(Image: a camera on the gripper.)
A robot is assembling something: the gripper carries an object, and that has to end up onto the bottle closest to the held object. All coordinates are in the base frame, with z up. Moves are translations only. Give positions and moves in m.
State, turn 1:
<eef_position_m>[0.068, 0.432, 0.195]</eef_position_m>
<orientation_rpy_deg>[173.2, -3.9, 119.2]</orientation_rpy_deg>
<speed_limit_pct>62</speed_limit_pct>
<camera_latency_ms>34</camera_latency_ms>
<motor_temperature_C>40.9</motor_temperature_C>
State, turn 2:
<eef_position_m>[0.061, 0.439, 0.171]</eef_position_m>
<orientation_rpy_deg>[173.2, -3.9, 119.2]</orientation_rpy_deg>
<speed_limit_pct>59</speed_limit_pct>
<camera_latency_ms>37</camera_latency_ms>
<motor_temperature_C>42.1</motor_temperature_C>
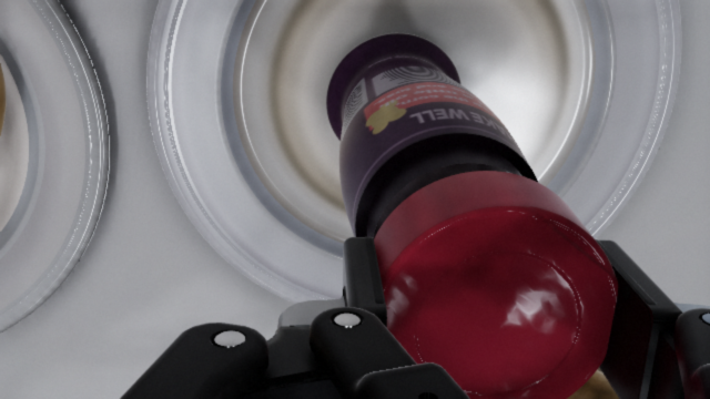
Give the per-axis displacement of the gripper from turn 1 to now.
[-0.007, 0.007, -0.024]
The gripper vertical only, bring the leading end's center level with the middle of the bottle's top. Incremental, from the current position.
[0.000, 0.000, -0.014]
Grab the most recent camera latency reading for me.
37 ms
